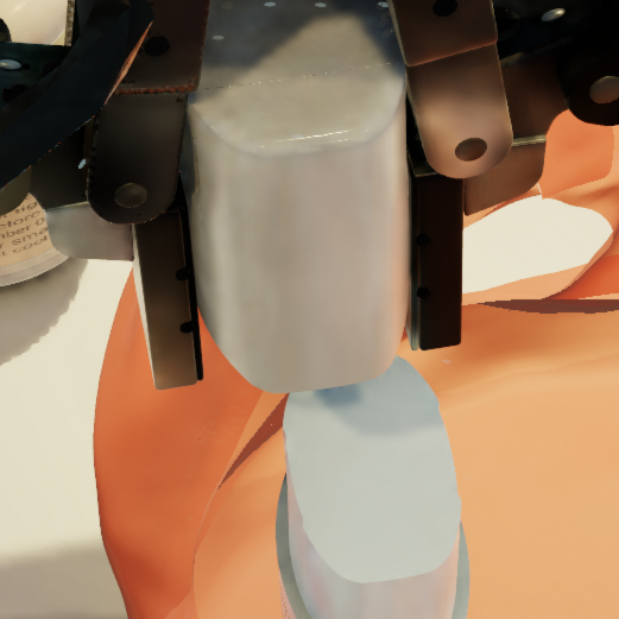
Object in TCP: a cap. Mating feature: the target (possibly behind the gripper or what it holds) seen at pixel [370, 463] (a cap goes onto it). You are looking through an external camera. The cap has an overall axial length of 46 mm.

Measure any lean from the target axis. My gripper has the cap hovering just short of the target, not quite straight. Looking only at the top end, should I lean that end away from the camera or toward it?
Toward the camera.
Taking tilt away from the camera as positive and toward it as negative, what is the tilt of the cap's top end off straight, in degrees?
+9°
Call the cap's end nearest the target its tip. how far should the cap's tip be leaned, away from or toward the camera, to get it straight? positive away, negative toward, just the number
+9°
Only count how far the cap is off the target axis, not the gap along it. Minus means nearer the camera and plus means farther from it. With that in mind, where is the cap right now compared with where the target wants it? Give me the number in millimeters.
+12 mm
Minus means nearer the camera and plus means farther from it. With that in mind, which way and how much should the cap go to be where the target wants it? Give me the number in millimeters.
-12 mm
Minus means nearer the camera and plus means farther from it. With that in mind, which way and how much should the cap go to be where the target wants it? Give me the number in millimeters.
-12 mm
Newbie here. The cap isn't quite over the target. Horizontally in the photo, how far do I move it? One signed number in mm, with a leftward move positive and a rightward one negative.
-9 mm
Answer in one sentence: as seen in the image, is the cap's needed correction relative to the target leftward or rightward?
Its needed correction is rightward.
